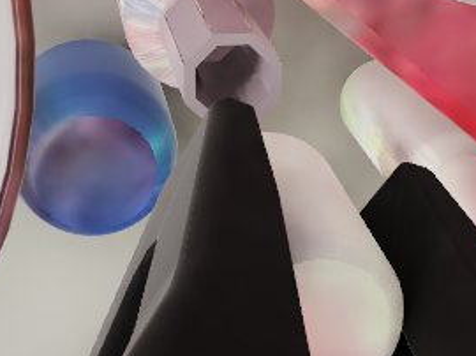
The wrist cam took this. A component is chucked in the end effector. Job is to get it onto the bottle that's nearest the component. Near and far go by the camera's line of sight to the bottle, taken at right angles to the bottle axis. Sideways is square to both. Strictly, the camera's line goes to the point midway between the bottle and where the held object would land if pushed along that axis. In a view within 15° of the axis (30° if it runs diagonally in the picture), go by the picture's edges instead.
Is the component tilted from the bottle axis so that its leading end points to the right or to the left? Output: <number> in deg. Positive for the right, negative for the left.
0

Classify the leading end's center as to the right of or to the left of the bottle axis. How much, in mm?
3.2 mm left

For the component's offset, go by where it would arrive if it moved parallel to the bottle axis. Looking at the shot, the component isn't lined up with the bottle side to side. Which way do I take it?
Right

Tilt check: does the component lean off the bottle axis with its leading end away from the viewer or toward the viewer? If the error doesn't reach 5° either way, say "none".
none

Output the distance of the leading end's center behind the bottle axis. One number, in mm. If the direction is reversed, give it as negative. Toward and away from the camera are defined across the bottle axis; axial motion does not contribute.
6.0

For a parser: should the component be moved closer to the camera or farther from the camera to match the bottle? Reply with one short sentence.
It should be moved closer to the camera.

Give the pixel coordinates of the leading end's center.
[258, 201]

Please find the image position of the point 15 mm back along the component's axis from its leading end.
[286, 268]

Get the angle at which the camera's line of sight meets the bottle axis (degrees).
21

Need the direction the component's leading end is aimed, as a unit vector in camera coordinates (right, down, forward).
[-0.18, -0.39, 0.90]

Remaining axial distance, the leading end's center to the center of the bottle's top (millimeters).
19.7 mm

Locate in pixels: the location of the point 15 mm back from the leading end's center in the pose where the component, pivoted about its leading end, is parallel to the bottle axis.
[287, 268]

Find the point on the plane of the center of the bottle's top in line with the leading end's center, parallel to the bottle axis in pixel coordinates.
[229, 133]

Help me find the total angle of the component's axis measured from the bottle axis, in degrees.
0
